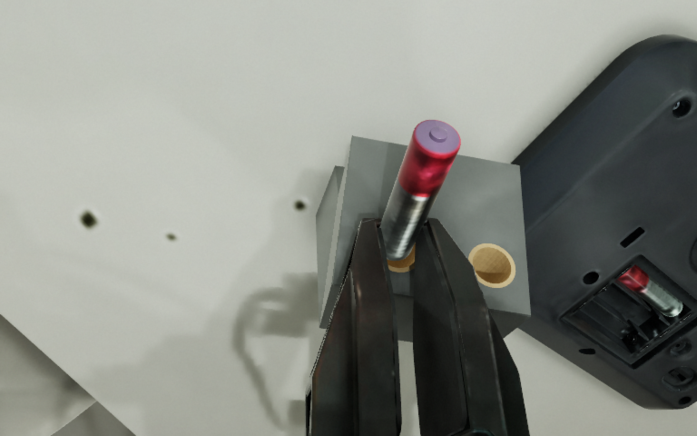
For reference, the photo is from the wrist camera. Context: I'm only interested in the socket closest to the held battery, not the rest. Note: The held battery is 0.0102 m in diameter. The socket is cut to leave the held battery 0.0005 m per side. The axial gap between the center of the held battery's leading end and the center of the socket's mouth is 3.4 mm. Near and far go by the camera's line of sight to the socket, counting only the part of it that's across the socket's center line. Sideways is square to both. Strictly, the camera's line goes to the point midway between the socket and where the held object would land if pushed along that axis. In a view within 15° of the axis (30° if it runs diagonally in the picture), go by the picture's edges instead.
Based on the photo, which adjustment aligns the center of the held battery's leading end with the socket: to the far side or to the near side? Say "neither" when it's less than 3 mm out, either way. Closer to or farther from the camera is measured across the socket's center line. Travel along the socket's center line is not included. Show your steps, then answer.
Leading end at [392, 246], socket at [397, 249]
Gap along the axis ≈ 3.4 mm
Pushed straight in, it lands at [389, 251]
Its miss has a component of 5.2 px to the near side
Scale that way ≈ 3.11 px/mm
Offset = 5.2 / 3.11 = 1.7 mm
Final answer: neither

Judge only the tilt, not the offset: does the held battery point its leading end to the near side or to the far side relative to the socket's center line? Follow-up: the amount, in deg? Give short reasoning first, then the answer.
Leading end at [392, 246]
30 mm back along its center line: [421, 176]
If it were straight, that would be at [420, 185]
The difference has a component of 8.0 px to the far side
At about 3.52 px/mm, that's 8.0 / 3.52 = 2.3 mm
Its rear end leans asin(2.3 / 30) = 4° that way, so its leading end points to the near side
Final answer: Near side, 4°
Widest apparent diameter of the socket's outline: 41 px
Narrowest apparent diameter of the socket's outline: 35 px
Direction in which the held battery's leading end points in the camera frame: [-0.15, 0.57, 0.81]
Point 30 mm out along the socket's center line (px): [426, 191]
